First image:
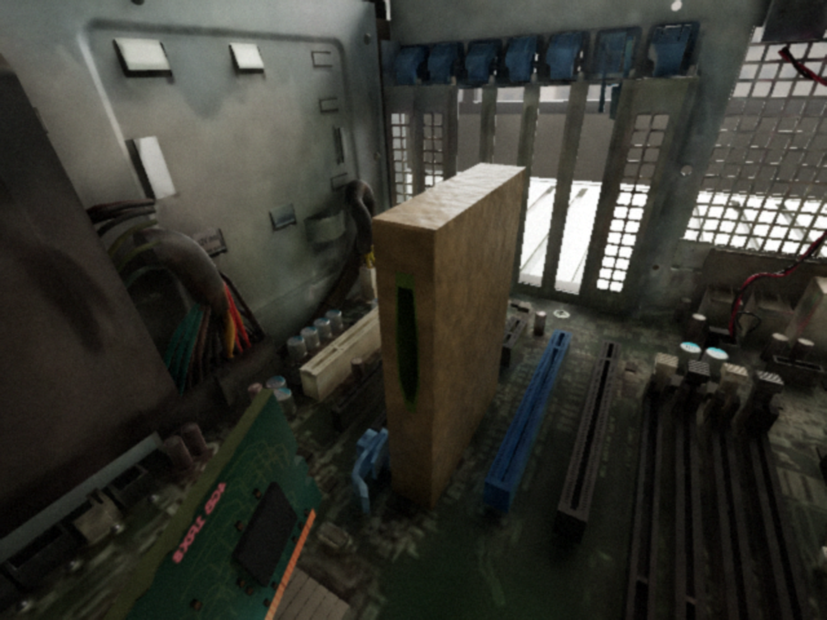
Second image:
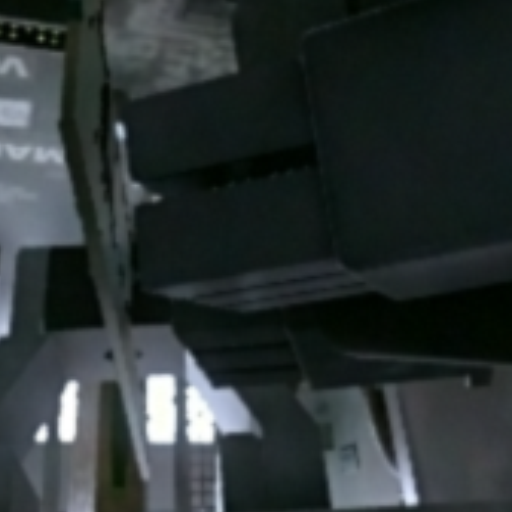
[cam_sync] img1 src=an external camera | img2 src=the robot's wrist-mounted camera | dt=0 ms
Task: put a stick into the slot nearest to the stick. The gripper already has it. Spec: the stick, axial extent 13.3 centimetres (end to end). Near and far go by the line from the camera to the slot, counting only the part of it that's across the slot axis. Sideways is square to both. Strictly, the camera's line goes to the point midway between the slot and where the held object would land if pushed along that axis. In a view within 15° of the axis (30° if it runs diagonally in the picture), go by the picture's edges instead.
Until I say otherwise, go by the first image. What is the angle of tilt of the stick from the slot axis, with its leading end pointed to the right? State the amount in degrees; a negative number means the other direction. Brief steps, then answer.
Leading end at [297, 451]
10 mm back along its center line: [264, 516]
If it were straight, that would be at [245, 504]
The difference has a component of 21.6 px to the right
At about 7.22 px/mm, that's 21.6 / 7.22 = 3.0 mm
Its tail end leans asin(3.0 / 10) = 17° that way, so its leading end points to the left
Answer: -17

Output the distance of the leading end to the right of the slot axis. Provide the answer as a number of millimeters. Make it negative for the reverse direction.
-1.9

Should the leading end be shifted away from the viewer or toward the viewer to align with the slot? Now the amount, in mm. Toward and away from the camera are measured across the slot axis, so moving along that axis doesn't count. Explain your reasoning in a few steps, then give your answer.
The first image: leading end at [297, 451], slot at [407, 350]
The second image: leading end at [146, 416], slot at [120, 428]
Let g be the gap along the axis, d the offset away from the first image's camera, and s the offset to the right in the first image
s ≈ -1.9 mm
In the first image it looks 23.4 mm out along the axis: 0.74 g + 0.67 d + 0.01 s = 23.4
In the second image it looks 6.8 mm out along the axis: 0.25 g + 0.95 d - 0.19 s = 6.8
Solving: g = 33.5 mm, d = -2.0 mm
Answer: 2.0 mm away
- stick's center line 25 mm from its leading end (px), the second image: [139, 380]
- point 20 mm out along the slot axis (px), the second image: [134, 415]
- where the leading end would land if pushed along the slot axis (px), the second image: [121, 438]
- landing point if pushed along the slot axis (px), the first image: [405, 340]
